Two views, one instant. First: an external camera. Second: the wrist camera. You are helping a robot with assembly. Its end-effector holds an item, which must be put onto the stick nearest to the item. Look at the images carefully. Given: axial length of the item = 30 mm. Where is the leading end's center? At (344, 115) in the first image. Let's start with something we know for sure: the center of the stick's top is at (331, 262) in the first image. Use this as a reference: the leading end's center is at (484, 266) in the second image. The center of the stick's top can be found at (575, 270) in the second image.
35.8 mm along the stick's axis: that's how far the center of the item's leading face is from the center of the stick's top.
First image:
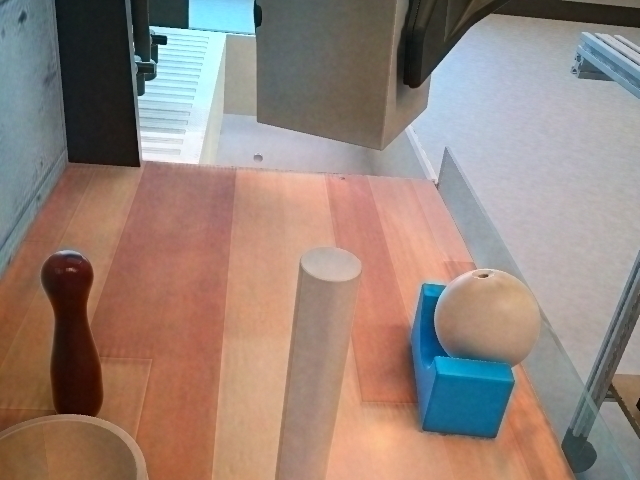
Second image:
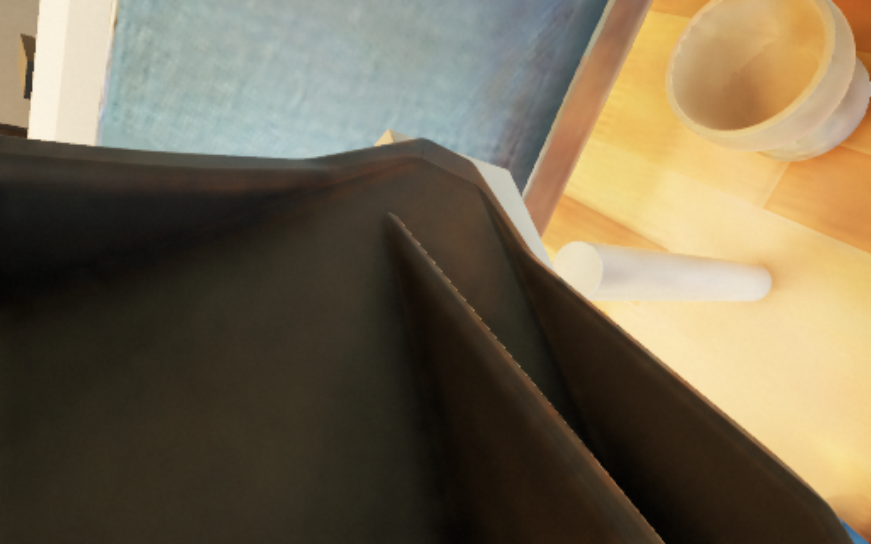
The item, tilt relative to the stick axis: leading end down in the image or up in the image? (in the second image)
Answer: Down

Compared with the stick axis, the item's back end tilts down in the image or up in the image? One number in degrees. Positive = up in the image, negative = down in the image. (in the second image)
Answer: +3

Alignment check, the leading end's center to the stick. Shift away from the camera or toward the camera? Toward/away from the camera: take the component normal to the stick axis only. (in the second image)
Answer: Away

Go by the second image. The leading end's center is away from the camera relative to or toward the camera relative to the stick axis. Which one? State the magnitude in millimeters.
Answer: 3.0 mm toward

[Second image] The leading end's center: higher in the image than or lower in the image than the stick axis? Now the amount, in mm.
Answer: 0.3 mm lower
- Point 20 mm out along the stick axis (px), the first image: (341, 187)
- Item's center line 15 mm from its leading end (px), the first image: (349, 46)
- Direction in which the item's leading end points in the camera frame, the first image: [-0.04, 0.85, 0.52]
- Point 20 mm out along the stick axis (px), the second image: (523, 267)
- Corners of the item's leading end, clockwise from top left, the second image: (422, 247), (509, 168), (565, 290), (461, 359)
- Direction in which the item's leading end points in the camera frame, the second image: [0.73, 0.10, 0.67]
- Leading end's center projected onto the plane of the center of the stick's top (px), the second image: (585, 272)
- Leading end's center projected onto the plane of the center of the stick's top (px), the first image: (326, 255)

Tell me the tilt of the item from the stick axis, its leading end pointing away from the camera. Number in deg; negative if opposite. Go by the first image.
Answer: +1

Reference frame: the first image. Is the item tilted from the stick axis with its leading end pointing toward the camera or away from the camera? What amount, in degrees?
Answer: 1° away
